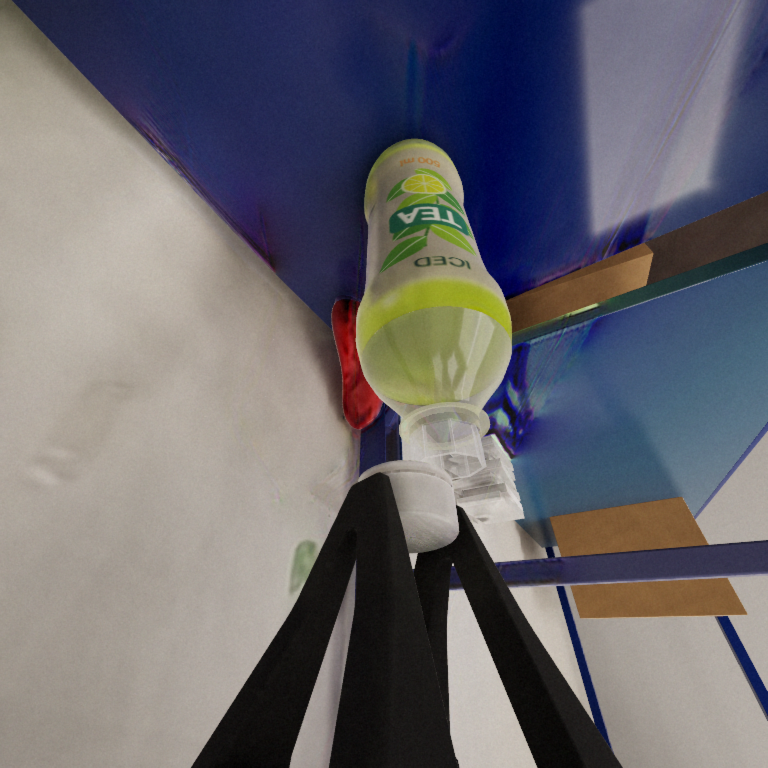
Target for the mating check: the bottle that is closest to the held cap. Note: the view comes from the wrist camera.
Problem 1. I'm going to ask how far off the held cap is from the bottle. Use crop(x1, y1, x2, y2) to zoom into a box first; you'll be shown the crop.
crop(250, 370, 530, 650)
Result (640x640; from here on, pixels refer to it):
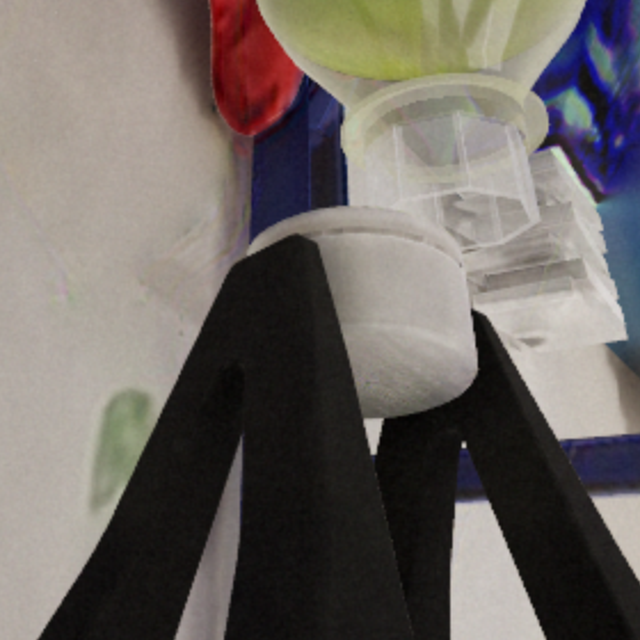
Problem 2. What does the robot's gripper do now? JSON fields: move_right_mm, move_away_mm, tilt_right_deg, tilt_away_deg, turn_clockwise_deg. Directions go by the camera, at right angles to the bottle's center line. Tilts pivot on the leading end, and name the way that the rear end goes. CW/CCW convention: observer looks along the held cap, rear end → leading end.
{"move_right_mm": 15.2, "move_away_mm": 0.1, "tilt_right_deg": 0, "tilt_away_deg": 9, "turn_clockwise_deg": 0}
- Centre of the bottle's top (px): (455, 223)
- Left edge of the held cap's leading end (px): (246, 272)
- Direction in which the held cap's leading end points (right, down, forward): [0.01, -0.70, 0.72]
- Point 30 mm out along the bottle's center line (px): (489, 461)
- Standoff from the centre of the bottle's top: 5 mm
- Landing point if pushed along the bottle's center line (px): (351, 230)
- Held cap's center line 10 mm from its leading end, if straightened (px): (356, 339)
